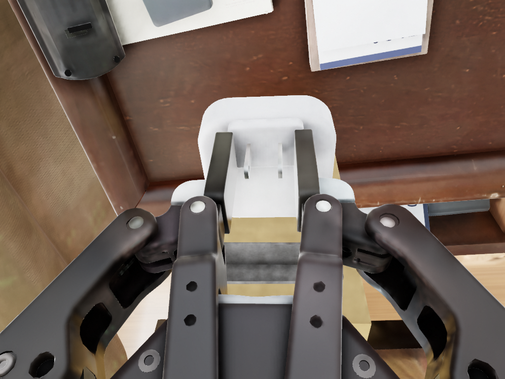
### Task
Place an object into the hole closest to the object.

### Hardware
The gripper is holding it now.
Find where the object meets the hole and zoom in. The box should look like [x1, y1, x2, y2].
[150, 20, 440, 310]
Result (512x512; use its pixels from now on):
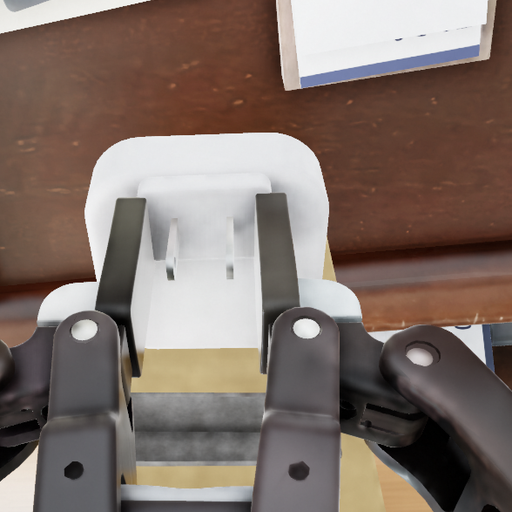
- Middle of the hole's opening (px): (218, 427)
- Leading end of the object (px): (210, 325)
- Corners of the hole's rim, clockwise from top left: (121, 396), (318, 396), (328, 463), (111, 460)
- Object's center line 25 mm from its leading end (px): (207, 263)
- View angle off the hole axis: 40°
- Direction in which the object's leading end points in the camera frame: [0.06, 0.71, 0.71]
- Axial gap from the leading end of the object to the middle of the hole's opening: 32 mm
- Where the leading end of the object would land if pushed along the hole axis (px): (213, 399)
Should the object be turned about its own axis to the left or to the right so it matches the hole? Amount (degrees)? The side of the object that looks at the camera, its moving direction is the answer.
0°
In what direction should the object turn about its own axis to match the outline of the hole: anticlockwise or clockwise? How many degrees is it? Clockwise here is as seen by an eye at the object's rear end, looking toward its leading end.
0°
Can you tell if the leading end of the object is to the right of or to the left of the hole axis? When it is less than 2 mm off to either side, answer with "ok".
ok
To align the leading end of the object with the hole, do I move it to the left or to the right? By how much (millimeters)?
2 mm right
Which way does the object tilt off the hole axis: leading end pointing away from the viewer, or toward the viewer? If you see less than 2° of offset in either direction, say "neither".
Away
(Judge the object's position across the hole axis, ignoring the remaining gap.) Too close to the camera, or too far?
Too far.
